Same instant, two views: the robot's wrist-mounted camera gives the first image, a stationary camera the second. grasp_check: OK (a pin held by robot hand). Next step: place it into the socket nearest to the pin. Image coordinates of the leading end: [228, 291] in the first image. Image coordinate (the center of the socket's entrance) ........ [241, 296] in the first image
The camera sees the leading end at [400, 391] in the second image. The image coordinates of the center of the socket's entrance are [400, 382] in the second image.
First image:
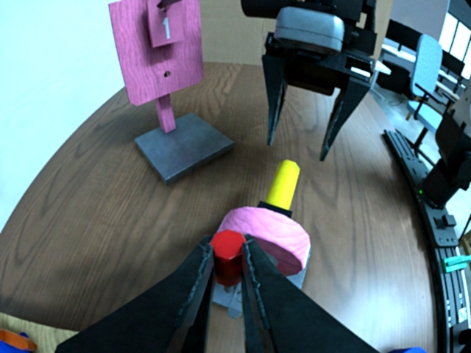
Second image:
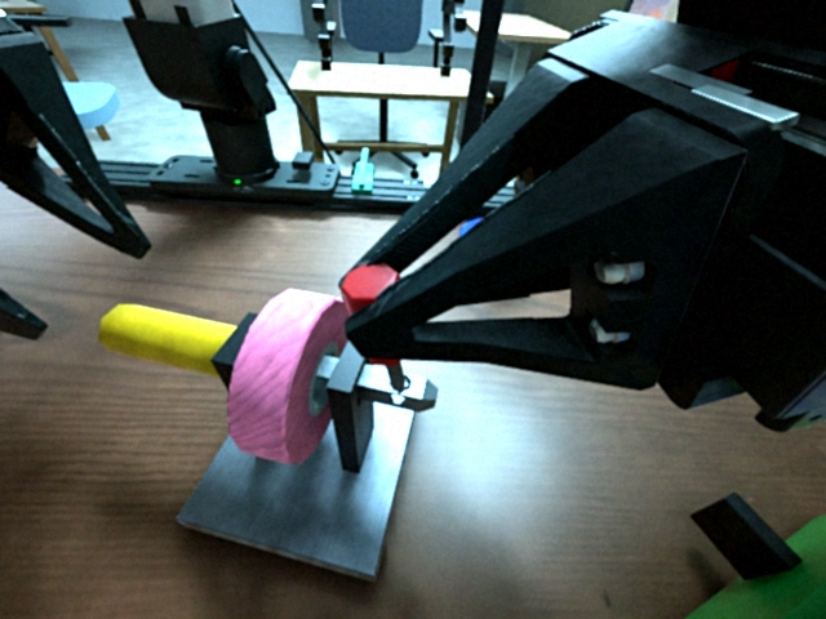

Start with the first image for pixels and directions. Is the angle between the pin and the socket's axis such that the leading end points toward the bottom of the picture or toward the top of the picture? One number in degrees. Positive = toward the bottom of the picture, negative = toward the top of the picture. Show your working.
Leading end at [228, 291]
50 mm back along its center line: [228, 251]
If it were straight, that would be at [227, 271]
The difference has a component of 20.3 px toward the top of the picture
At about 2.17 px/mm, that's 20.3 / 2.17 = 9.4 mm
Its top leans asin(9.4 / 50) = 11° that way, so its leading end points toward the bottom of the picture
=> 11

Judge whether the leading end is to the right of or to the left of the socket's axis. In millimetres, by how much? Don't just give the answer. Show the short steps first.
Leading end at [228, 291], socket at [241, 296]
Gap along the axis ≈ 7.8 mm
Pushed straight in, it lands at [228, 293]
Its miss has a component of 13.2 px to the left
Scale that way ≈ 1.51 px/mm
Offset = 13.2 / 1.51 = 8.7 mm
=> Left, 8.7 mm
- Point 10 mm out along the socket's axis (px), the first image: [242, 293]
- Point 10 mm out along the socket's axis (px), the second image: [401, 368]
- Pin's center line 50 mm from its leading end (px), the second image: [374, 298]
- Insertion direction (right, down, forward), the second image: [-0.07, 0.71, 0.70]
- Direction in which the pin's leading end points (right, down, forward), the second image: [0.12, 0.69, 0.72]
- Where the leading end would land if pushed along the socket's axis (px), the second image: [399, 401]

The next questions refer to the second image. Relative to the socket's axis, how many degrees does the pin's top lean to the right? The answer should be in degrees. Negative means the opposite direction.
-11

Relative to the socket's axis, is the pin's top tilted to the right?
No
